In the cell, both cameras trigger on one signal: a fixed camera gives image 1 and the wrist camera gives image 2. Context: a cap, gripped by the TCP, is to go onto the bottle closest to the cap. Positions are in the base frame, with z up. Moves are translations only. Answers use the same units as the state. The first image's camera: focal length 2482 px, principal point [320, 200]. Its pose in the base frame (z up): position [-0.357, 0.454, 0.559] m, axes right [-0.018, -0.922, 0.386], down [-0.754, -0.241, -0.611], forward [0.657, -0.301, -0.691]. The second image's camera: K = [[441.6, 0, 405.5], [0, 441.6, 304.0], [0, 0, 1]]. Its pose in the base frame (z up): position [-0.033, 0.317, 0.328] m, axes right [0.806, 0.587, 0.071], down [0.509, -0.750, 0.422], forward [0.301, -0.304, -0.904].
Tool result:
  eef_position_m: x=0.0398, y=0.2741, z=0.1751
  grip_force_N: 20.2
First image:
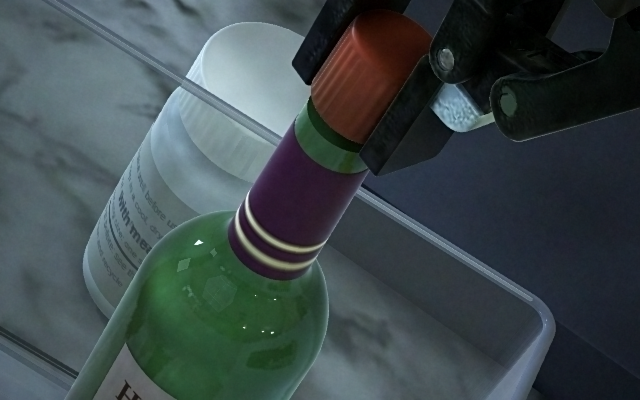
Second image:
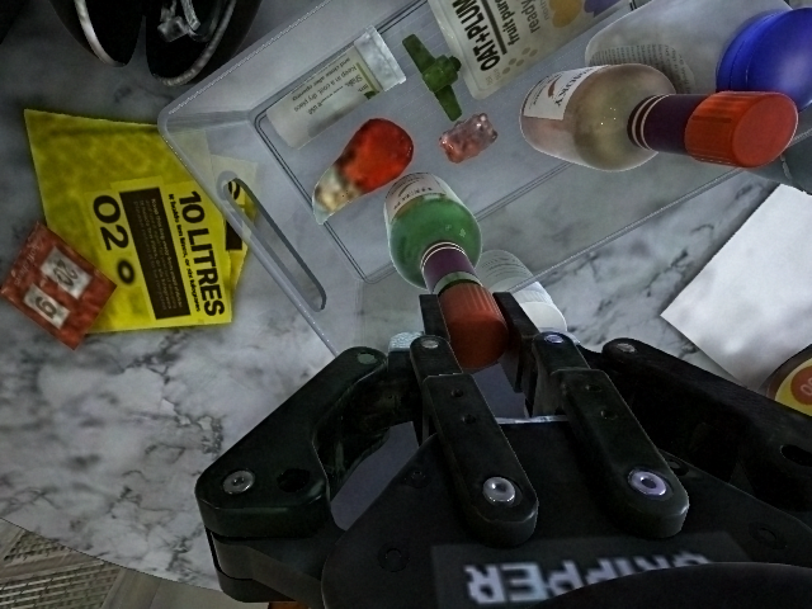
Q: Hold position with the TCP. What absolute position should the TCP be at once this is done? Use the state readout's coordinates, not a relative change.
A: x=0.0398, y=0.2741, z=0.1751
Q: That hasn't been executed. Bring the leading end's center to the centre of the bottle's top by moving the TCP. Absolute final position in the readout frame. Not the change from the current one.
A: x=0.0381, y=0.2752, z=0.1724
